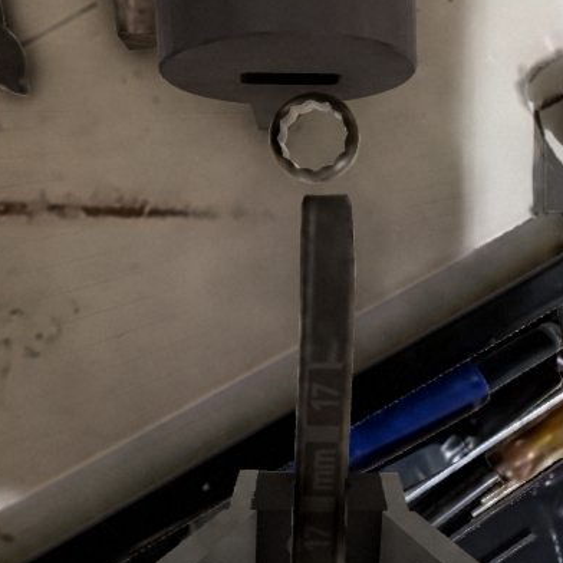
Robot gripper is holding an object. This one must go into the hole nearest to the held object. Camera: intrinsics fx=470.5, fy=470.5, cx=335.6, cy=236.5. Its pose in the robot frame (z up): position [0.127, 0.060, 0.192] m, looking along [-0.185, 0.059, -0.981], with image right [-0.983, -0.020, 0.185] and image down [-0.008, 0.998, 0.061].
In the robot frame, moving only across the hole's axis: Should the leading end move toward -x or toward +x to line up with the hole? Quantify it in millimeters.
+x, 6 mm
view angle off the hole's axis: 75°
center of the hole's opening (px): (291, 79)
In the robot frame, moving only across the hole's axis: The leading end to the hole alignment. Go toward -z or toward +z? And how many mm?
+z, 4 mm
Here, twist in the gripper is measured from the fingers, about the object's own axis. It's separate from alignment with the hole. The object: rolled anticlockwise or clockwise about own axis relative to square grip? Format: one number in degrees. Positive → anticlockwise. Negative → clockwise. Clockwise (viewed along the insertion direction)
8
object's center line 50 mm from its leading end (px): (311, 294)
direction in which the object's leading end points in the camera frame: [0.03, -1.00, -0.05]
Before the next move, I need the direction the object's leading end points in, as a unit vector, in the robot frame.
[-0.01, -1.00, -0.01]
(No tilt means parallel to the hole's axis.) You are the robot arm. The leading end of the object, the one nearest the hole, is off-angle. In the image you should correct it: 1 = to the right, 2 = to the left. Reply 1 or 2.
2
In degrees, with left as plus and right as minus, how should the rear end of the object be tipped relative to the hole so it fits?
-4°
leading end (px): (315, 93)
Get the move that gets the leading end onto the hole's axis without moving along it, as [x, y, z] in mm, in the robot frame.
[6.2, 0.4, 3.6]
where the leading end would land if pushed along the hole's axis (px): (315, 83)
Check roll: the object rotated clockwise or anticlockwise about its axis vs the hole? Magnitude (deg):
anticlockwise, 16°
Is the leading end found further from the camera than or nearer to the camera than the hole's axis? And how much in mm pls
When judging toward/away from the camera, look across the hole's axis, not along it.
further, 4 mm
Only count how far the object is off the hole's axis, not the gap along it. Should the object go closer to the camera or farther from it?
Closer
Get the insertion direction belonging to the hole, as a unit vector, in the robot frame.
[0.06, -1.00, 0.00]
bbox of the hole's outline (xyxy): [239, 72, 344, 85]
